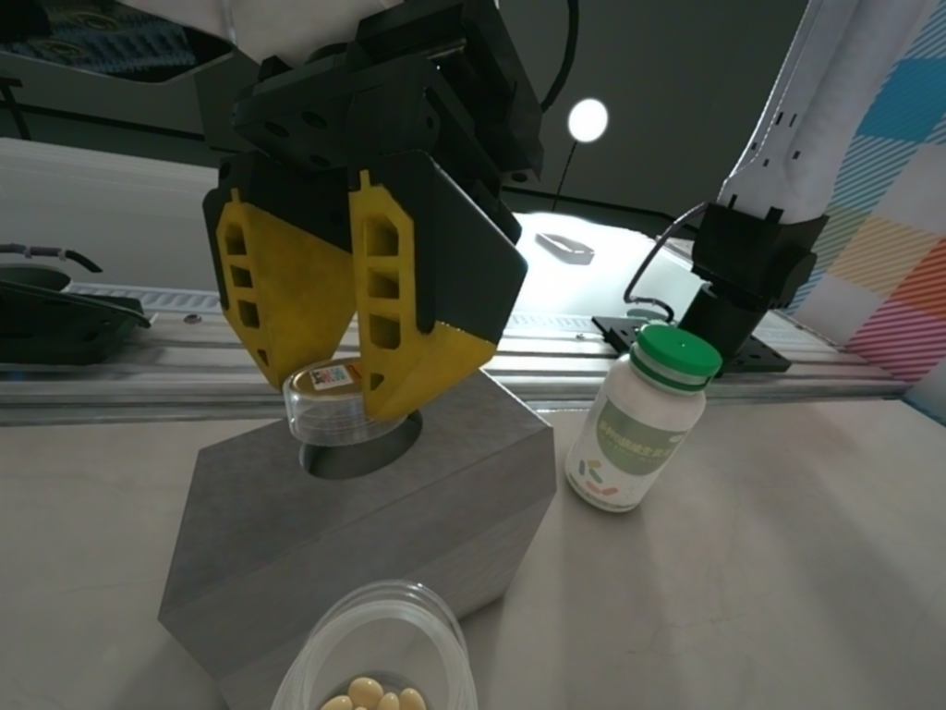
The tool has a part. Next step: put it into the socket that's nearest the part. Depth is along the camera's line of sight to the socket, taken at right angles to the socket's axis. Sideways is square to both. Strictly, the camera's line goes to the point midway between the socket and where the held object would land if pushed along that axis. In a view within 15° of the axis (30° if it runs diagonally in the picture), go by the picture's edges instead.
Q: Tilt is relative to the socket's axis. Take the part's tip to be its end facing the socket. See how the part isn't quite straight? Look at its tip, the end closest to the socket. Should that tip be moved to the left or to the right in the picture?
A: Right
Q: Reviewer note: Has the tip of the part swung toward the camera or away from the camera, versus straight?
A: The tip has swung 4° toward the camera.
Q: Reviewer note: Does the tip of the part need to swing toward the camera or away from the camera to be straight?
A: The tip needs to swing 4° away from the camera.
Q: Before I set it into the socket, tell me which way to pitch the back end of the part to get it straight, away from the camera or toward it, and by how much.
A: Toward the camera by 4°
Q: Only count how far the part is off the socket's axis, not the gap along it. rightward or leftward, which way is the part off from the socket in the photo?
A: leftward
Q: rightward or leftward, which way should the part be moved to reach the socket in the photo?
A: rightward
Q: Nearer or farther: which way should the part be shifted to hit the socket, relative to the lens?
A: Nearer
